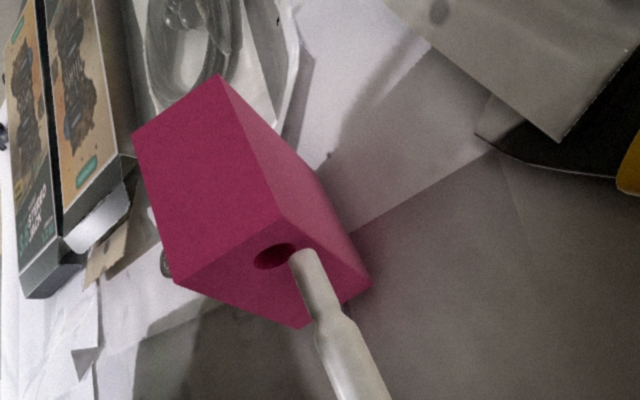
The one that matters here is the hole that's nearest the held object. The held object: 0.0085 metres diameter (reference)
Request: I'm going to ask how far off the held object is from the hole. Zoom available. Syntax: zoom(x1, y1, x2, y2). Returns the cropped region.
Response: zoom(200, 150, 440, 390)
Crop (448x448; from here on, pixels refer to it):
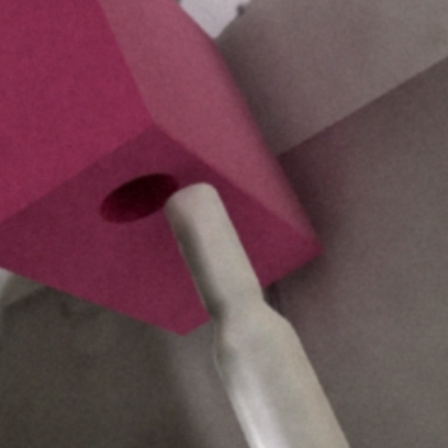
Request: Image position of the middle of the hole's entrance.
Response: (139, 198)
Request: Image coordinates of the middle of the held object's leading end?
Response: (188, 197)
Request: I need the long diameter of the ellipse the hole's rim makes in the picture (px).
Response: 85
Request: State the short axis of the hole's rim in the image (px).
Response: 39
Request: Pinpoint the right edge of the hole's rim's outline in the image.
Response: (178, 181)
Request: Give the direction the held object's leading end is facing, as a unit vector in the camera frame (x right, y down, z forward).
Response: [-0.38, -0.76, 0.53]
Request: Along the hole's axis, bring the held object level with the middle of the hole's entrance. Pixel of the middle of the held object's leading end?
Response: (180, 179)
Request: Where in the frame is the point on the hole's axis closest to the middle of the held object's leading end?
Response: (147, 217)
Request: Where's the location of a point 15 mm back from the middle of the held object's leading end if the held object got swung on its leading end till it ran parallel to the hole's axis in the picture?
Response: (243, 318)
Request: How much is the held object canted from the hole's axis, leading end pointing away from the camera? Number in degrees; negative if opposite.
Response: 1
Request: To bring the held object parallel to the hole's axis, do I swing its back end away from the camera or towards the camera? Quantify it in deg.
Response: 1° away
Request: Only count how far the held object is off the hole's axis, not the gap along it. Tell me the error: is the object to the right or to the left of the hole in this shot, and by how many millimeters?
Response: To the right, 5.0 millimeters
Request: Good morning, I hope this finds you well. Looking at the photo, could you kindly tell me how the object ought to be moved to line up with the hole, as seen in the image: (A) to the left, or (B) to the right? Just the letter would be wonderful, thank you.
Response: A
